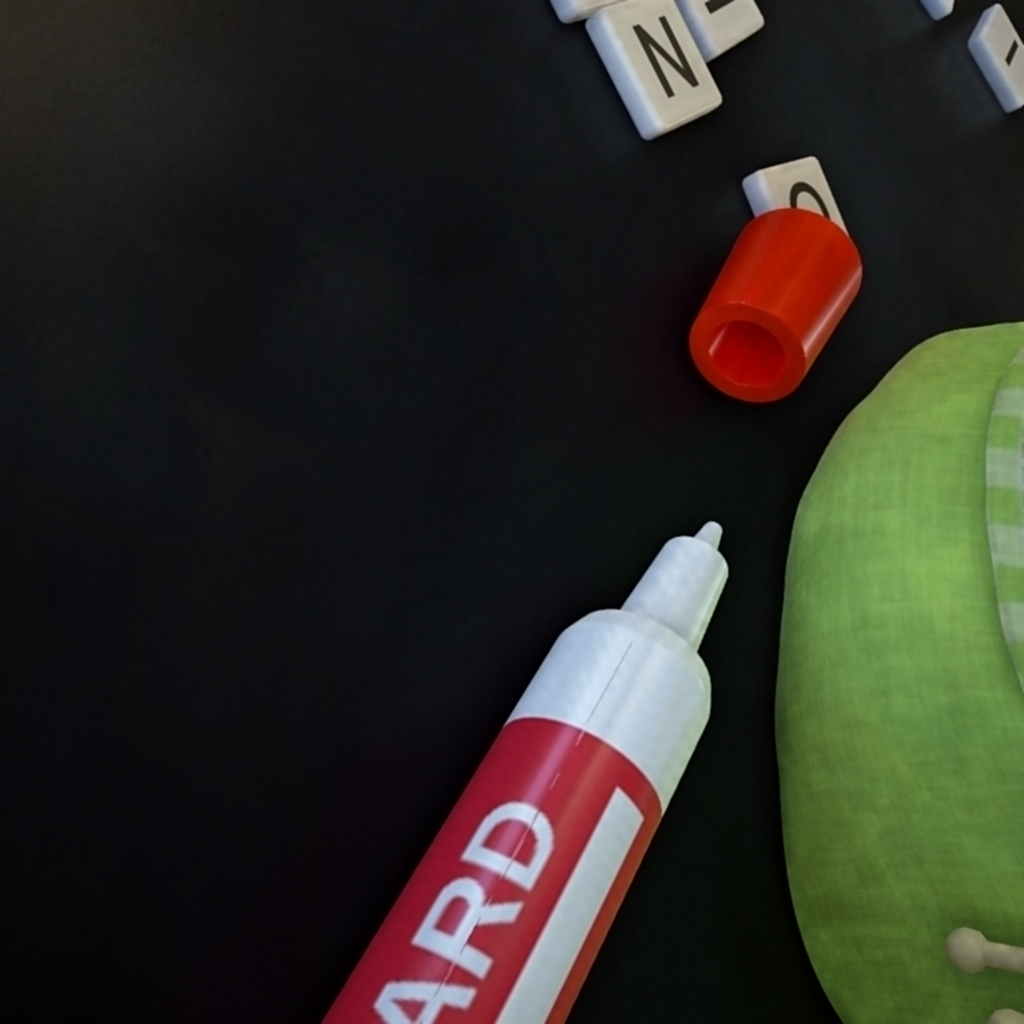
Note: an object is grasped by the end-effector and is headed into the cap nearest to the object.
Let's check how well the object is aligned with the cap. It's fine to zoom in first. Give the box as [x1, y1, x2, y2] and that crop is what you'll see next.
[420, 210, 990, 780]
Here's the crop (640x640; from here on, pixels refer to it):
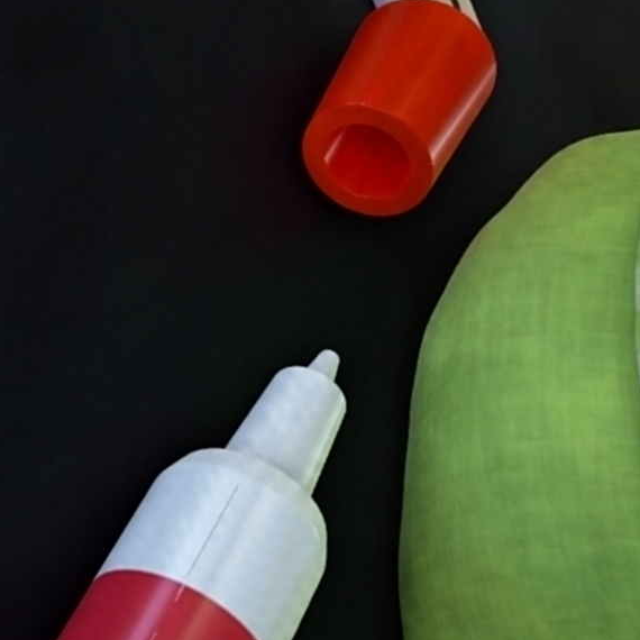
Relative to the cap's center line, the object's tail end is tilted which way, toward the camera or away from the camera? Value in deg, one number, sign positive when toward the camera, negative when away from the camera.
1
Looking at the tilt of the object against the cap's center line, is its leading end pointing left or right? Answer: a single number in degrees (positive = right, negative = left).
1
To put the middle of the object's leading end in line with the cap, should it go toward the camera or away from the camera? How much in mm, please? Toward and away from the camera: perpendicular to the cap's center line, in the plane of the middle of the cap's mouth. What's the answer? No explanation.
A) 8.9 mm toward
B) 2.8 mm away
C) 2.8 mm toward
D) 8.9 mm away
C
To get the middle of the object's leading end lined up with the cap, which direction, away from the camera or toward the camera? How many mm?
Toward, 2.8 mm
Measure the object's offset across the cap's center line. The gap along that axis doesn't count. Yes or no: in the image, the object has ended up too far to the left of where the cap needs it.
No
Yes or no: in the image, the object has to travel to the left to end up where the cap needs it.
Yes
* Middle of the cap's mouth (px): (365, 162)
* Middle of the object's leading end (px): (330, 355)
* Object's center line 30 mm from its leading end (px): (215, 568)
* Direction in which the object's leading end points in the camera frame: [0.46, -0.65, 0.61]
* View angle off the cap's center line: 41°
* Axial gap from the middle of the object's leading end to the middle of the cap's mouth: 26.7 mm
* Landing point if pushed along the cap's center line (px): (409, 205)
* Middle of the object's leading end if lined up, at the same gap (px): (281, 309)
